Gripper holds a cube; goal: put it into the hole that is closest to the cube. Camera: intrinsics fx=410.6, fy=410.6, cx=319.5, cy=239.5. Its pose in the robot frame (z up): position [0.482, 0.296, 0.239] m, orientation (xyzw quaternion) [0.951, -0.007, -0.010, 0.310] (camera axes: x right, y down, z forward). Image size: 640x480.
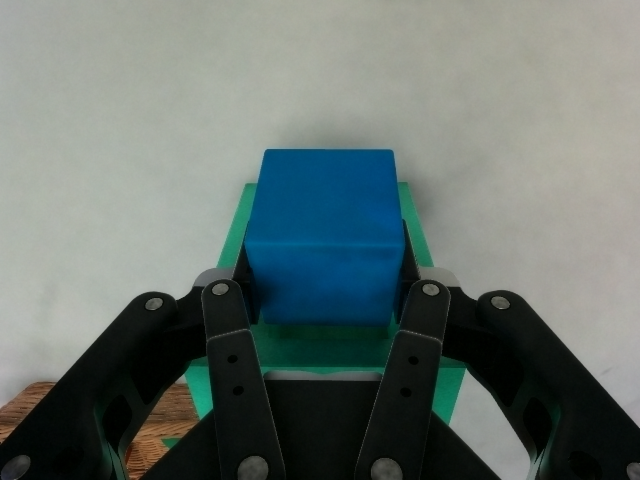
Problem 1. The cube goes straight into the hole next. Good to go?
Not yet. Swing the cube's tail end 12° farther from the camera, pivoting on its leading end. Shift the cube 2.4 mm right. Then slide it straight in.

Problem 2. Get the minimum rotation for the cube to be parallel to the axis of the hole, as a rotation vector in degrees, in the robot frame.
[-12, 0, 0]

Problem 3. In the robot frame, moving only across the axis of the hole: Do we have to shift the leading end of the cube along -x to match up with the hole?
no

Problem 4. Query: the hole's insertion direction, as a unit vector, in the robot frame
[0.00, -1.00, 0.00]

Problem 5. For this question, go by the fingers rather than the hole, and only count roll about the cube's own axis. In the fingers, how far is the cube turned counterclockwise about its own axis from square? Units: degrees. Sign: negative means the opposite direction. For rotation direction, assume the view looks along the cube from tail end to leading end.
-1

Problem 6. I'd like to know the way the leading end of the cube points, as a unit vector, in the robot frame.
[0.00, -0.98, -0.21]

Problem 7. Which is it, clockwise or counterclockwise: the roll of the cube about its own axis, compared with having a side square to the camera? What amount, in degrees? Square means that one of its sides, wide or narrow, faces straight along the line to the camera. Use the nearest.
3° clockwise
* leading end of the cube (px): (328, 276)
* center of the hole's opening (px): (333, 292)
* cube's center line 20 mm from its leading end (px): (327, 246)
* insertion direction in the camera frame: [0.02, 0.81, 0.59]
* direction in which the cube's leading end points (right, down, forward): [0.03, 0.67, 0.74]
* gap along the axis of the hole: 9.3 mm
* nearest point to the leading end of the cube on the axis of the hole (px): (333, 276)
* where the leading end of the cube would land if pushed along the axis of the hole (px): (328, 292)
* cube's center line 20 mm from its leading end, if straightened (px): (327, 239)
